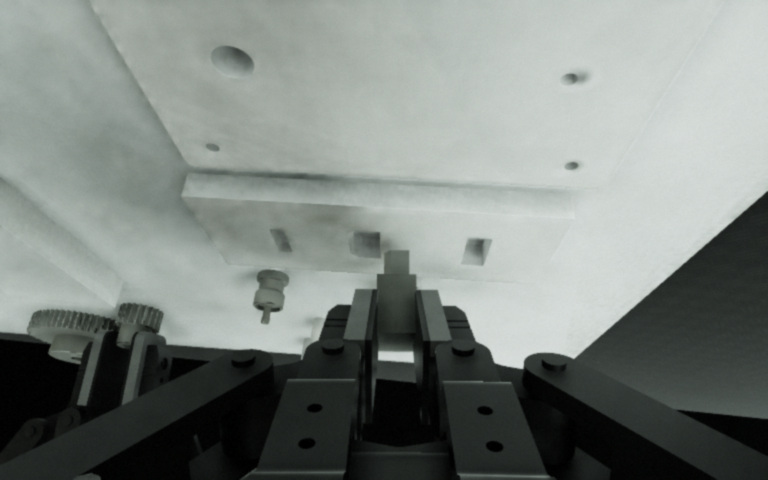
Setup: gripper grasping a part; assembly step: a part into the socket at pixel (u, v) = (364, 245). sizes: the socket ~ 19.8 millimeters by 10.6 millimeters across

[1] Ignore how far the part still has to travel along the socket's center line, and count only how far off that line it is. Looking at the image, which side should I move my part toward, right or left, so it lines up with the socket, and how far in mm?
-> Left, 10.9 mm
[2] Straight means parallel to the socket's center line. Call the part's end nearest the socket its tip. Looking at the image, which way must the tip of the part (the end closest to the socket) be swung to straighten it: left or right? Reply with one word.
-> right
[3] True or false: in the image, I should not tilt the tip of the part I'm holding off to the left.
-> True
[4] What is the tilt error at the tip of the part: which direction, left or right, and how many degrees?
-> Left, 3.6°
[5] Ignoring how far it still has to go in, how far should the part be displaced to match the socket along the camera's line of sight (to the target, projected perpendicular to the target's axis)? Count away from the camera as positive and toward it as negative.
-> +4.9 mm
